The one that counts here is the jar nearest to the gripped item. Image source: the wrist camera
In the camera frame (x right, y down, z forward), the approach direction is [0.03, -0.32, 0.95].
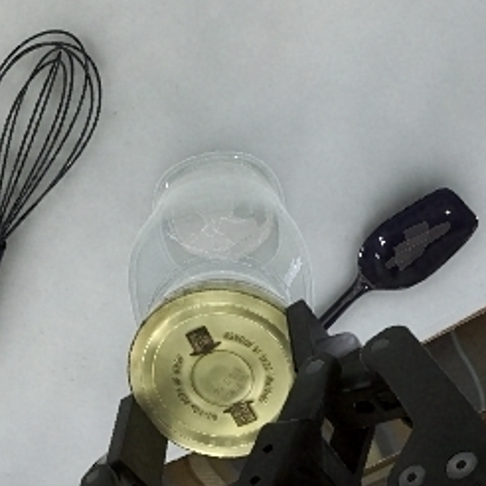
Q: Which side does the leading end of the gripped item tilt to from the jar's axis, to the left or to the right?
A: right

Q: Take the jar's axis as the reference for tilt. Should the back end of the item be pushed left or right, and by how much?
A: Right, 6.9°

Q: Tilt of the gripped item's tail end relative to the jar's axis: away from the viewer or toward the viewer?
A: toward

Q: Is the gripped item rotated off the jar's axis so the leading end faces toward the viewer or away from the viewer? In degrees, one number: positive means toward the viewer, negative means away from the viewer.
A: -5.9
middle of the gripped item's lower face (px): (224, 365)
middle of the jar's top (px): (222, 340)
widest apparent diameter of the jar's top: 154 px
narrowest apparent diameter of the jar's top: 134 px
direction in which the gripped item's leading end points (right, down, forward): [0.15, -0.22, 0.96]
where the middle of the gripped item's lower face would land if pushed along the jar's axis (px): (223, 340)
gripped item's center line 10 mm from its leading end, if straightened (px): (224, 381)
